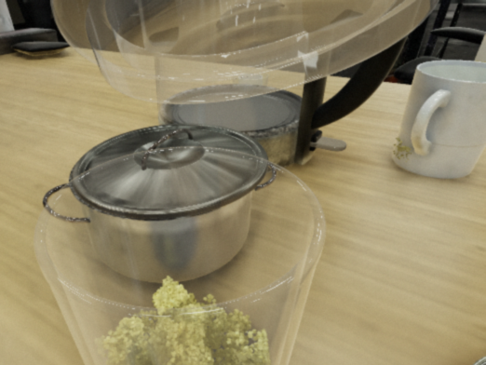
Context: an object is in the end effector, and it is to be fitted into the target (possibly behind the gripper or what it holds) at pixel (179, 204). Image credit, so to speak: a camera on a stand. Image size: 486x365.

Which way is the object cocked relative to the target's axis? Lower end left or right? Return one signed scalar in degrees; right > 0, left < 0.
+8

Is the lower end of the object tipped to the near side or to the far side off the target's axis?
Near side

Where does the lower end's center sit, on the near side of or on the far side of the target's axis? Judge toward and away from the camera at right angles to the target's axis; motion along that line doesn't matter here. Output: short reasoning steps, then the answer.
Lower end at (256, 62), target at (179, 204)
Gap along the axis ≈ 39.2 mm
Pushed straight in, it lands at (246, 197)
Its miss has a component of 6.8 px to the far side
Scale that way ≈ 1.76 px/mm
Offset = 6.8 / 1.76 = 3.9 mm
Final answer: Far side

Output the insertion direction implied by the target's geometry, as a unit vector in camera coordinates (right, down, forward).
[0.04, 0.80, 0.60]

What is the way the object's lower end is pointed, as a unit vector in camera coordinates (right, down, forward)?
[0.15, 0.98, 0.10]
